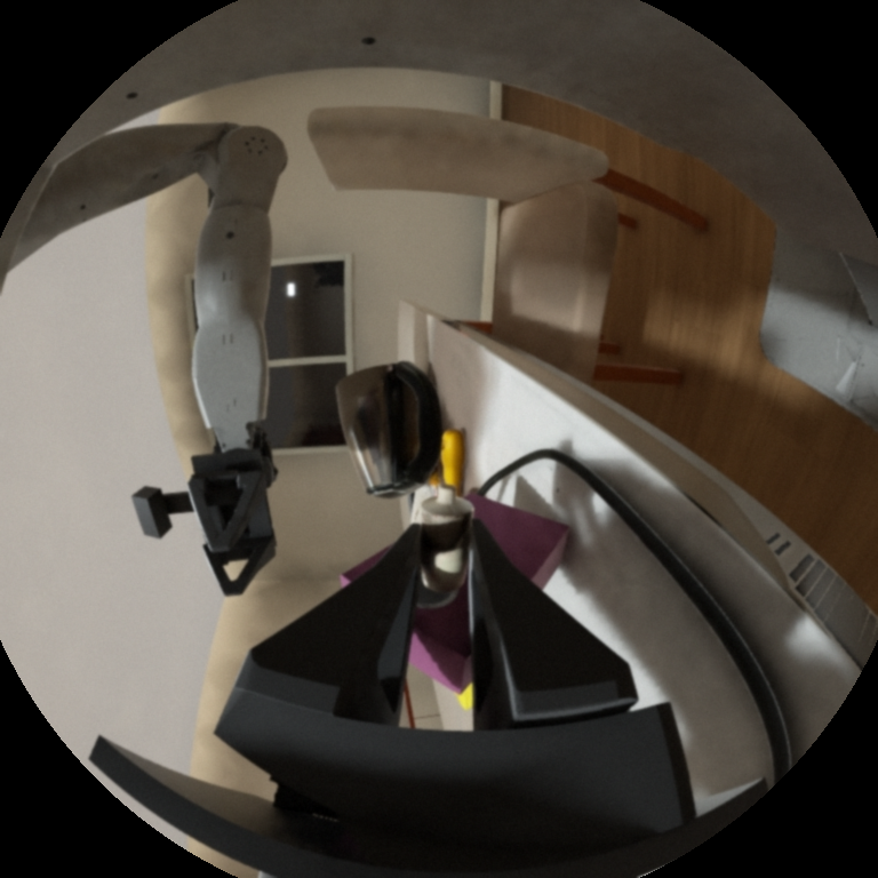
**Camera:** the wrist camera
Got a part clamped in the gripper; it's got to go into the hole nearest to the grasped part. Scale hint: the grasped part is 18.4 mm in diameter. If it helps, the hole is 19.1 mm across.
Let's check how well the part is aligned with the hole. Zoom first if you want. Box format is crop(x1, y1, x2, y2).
crop(360, 450, 570, 660)
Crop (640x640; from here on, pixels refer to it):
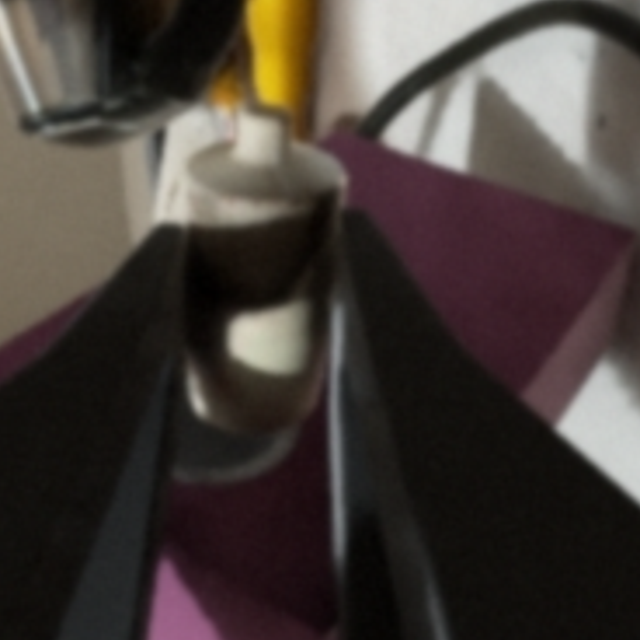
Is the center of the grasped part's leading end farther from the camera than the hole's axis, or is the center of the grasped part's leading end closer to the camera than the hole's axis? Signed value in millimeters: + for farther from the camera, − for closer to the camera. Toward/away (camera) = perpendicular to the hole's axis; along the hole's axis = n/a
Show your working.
Leading end at (253, 399), hole at (207, 416)
Gap along the axis ≈ 3.5 mm
Pushed straight in, it lands at (252, 419)
Its miss has a component of 2.4 px closer to the camera
Scale that way ≈ 5.41 px/mm
Offset = 2.4 / 5.41 = 0.4 mm
Answer: -0.4
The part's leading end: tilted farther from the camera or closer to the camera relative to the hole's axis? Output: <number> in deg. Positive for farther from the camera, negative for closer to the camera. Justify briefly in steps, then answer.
Leading end at (253, 399)
30 mm back along its center line: (263, 183)
If it were straight, that would be at (259, 198)
The difference has a component of 16.5 px farther from the camera
At about 4.78 px/mm, that's 16.5 / 4.78 = 3.5 mm
Its tail end leans asin(3.5 / 30) = 7° that way, so its leading end points closer to the camera
Answer: -7
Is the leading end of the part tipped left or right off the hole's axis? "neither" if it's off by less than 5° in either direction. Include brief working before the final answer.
Leading end at (253, 399)
30 mm back along its center line: (263, 183)
If it were straight, that would be at (259, 198)
The difference has a component of 4.8 px right
At about 9.07 px/mm, that's 4.8 / 9.07 = 0.5 mm
Its tail end leans asin(0.5 / 30) = 1° that way, so its leading end points left
Answer: neither
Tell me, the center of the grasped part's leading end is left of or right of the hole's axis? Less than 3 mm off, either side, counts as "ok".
right
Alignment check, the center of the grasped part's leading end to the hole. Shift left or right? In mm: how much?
5.6 mm left
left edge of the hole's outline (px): (131, 413)
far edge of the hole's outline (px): (209, 366)
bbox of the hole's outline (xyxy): [131, 366, 284, 470]
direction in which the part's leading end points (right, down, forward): [-0.03, 0.98, 0.22]
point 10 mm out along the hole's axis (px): (207, 358)
